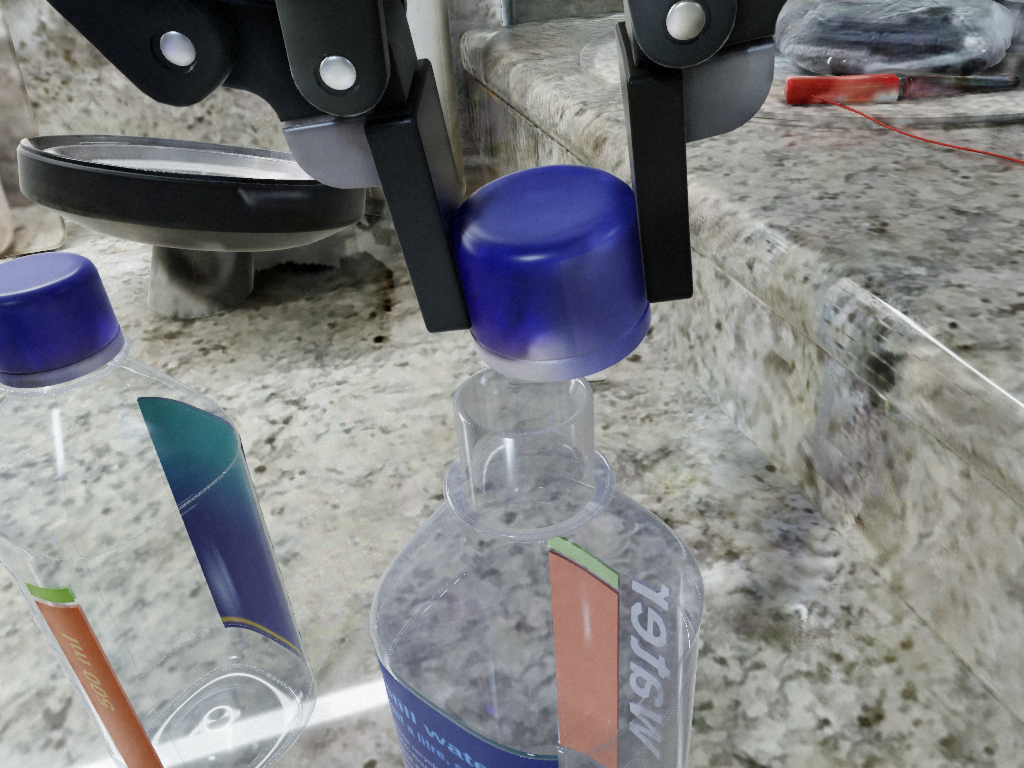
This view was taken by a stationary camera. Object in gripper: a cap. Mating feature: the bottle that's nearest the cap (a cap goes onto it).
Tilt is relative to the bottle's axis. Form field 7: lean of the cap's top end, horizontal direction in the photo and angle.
Left, 6°
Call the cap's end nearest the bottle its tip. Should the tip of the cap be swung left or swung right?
It should be swung left.
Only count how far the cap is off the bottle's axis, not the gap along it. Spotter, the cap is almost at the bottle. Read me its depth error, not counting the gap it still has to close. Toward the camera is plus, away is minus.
-2 mm
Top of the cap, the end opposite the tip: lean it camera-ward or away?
Away
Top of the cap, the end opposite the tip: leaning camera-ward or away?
Camera-ward
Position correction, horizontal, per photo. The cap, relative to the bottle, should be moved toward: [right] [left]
Left
